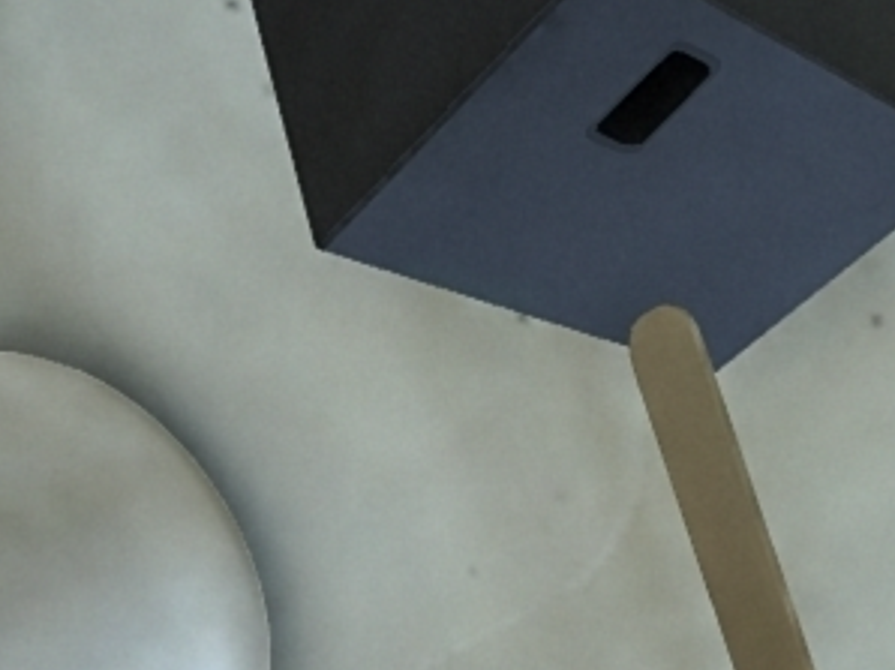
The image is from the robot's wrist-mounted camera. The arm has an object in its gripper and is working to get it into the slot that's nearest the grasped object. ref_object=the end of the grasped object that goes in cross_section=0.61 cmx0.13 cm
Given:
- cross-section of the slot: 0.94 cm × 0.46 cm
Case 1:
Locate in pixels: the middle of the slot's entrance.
[654, 100]
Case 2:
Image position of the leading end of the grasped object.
[653, 313]
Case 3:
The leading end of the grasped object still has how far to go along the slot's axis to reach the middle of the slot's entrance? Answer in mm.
18.1 mm
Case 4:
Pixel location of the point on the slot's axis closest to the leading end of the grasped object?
[725, 304]
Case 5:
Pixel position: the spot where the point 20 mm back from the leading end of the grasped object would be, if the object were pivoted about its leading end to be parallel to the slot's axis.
[736, 566]
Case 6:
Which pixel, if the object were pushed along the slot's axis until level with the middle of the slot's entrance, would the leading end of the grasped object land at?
[585, 105]
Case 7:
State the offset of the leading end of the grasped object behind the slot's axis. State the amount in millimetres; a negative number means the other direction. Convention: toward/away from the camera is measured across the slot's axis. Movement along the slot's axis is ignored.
-1.8
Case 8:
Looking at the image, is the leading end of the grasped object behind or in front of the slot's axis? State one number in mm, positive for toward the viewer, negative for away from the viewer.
1.8
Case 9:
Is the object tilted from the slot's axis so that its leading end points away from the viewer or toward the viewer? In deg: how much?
Toward, 11°
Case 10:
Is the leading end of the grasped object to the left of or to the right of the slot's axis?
Left
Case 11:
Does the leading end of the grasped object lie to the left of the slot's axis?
Yes
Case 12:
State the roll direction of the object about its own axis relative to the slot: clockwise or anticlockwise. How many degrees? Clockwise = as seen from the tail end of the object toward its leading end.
Clockwise, 3°
